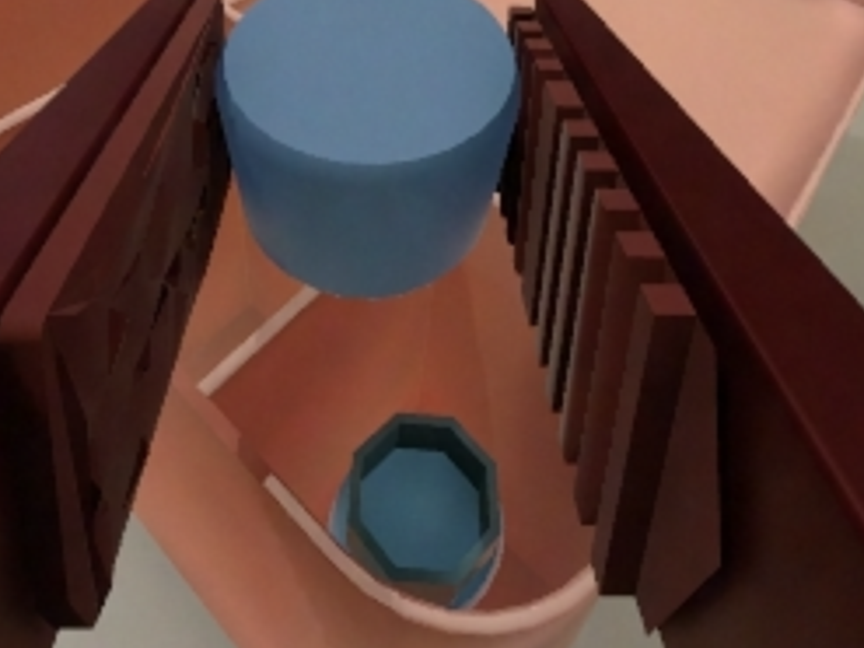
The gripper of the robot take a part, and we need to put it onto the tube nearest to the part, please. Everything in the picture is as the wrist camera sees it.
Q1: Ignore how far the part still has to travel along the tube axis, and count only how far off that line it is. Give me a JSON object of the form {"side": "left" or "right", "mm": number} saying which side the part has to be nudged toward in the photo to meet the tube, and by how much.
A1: {"side": "right", "mm": 11}
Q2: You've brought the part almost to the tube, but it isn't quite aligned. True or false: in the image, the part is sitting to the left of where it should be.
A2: True
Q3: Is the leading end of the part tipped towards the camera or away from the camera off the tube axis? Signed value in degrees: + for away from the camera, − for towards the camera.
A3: 1.3
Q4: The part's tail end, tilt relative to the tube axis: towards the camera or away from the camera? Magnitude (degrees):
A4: 1.3° towards
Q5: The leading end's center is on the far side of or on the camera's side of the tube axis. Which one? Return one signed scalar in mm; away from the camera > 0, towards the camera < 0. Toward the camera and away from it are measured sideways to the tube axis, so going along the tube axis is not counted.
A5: 11
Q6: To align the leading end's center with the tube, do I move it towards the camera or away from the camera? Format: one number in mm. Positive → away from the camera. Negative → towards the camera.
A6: -11
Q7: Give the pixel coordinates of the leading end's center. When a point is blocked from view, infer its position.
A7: [366, 195]
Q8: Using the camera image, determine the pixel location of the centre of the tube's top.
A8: [424, 491]
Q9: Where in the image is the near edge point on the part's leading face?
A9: [344, 305]
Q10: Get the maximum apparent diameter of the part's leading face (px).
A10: 238
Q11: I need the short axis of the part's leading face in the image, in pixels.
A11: 196
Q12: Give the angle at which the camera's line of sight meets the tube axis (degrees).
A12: 20.5
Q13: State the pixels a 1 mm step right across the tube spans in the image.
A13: 7.8
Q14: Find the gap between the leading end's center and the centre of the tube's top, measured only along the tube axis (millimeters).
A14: 44
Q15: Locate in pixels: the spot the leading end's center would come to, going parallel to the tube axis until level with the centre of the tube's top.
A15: [353, 391]
